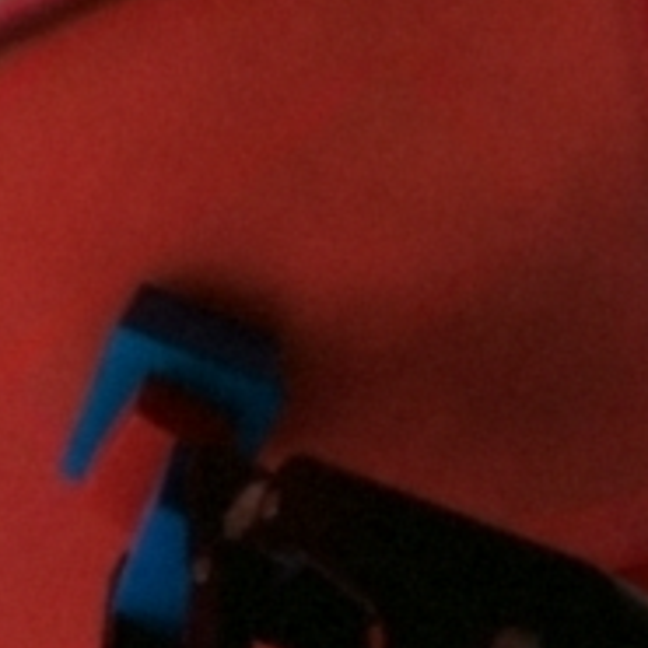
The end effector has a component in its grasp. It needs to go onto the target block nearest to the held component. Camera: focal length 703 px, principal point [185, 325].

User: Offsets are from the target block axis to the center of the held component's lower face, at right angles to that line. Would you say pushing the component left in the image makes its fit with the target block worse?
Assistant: No
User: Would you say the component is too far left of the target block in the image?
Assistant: No
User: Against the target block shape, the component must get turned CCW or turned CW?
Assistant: CW
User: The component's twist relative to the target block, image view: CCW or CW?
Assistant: CCW
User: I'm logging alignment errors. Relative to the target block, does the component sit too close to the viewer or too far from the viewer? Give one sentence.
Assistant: It sits too far from the viewer.
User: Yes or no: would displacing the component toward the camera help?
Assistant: Yes
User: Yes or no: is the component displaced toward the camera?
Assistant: No
